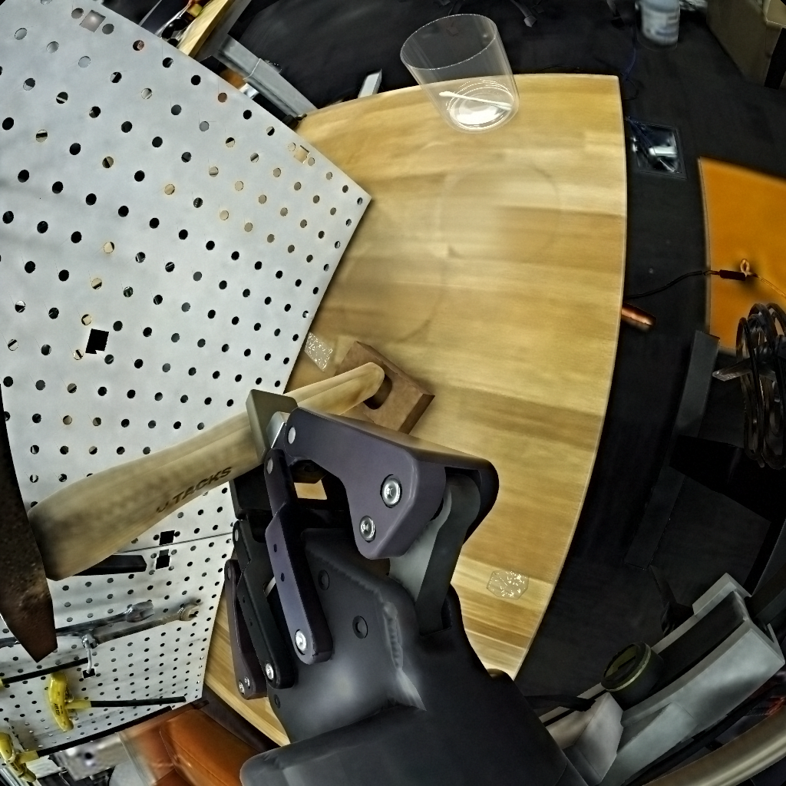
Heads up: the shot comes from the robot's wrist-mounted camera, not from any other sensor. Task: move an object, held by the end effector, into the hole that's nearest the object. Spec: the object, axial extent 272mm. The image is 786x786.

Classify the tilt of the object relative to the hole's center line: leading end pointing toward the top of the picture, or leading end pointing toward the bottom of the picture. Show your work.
Leading end at (370, 379)
50 mm back along its center line: (344, 391)
If it were straight, that would be at (331, 371)
The difference has a component of 17.4 px toward the bottom of the picture
At about 1.51 px/mm, that's 17.4 / 1.51 = 11.5 mm
Its tail end leans asin(11.5 / 50) = 13° that way, so its leading end points toward the top of the picture
Answer: up
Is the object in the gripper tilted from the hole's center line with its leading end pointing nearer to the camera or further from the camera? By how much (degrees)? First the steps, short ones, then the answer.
Leading end at (370, 379)
50 mm back along its center line: (344, 391)
If it were straight, that would be at (331, 371)
The difference has a component of 13.7 px nearer to the camera
At about 1.21 px/mm, that's 13.7 / 1.21 = 11.3 mm
Its tail end leans asin(11.3 / 50) = 13° that way, so its leading end points further from the camera
Answer: 13 deg further
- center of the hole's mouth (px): (376, 390)
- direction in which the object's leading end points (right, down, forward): [0.28, -0.19, 0.94]
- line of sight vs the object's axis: 22 deg
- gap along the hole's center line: 12.2 mm
